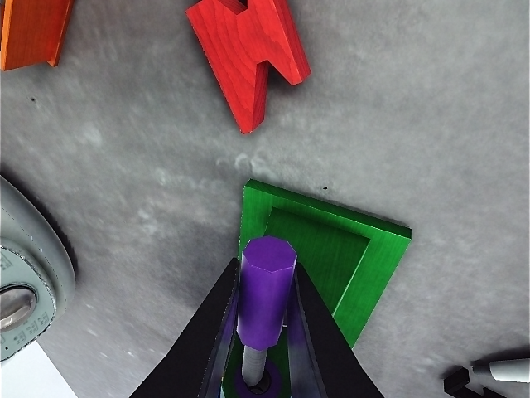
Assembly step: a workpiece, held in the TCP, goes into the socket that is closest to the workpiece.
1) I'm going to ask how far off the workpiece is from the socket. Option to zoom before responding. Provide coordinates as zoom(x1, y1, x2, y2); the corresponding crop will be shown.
zoom(210, 298, 310, 398)
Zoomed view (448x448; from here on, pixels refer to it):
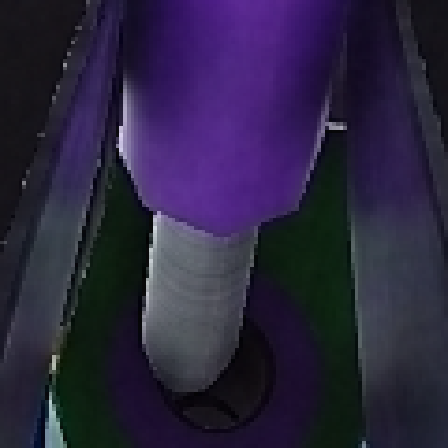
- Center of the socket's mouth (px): [215, 368]
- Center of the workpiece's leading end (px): [186, 359]
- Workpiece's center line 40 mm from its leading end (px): [232, 46]
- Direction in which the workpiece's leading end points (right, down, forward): [-0.10, 0.84, 0.53]
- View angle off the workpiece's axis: 29°
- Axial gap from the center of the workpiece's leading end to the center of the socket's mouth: 0.8 mm
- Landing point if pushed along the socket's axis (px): [185, 363]
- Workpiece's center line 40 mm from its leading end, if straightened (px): [228, 83]

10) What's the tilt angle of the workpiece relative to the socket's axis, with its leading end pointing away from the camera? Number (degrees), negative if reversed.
-4
